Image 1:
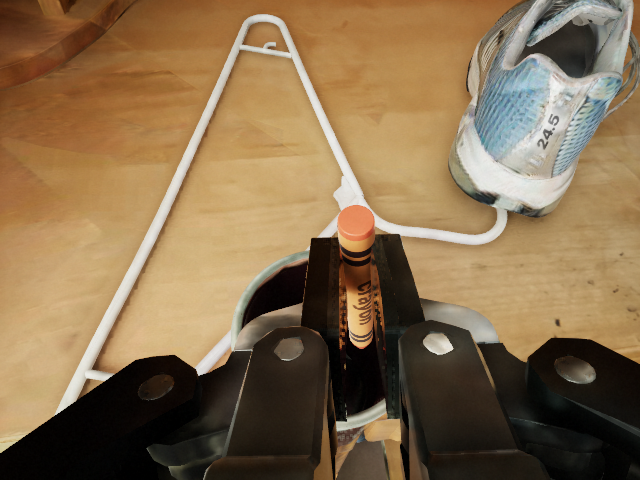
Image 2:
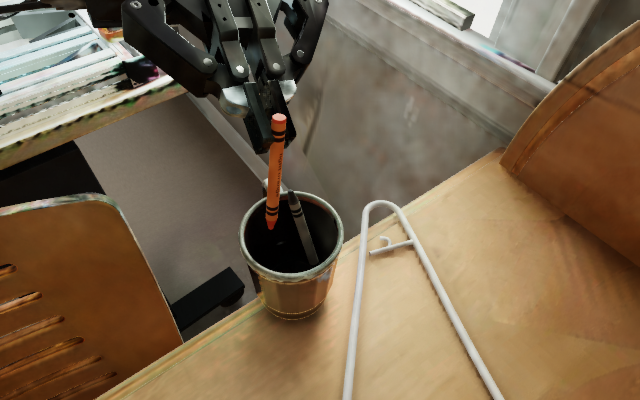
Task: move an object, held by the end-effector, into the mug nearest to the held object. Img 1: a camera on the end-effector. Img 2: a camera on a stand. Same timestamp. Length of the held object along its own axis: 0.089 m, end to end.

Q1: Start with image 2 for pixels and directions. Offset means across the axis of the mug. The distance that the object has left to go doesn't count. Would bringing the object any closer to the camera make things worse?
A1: No

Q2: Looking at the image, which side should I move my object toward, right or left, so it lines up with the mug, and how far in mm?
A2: Right, 14 mm

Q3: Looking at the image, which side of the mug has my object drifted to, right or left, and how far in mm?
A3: Left, 14 mm

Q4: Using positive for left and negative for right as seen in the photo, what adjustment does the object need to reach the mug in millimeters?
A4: -14 mm

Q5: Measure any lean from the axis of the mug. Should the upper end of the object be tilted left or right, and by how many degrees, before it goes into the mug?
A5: Left, 7 degrees

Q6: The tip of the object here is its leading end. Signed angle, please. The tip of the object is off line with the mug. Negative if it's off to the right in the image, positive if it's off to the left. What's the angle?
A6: 7°

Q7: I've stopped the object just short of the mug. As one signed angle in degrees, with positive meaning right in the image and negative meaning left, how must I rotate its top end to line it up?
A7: -7°

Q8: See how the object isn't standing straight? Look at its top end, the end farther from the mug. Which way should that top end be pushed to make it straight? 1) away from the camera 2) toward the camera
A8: 2

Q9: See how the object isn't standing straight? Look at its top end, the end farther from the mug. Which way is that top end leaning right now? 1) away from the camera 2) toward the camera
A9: 1

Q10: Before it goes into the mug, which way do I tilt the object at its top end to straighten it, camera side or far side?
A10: Camera side
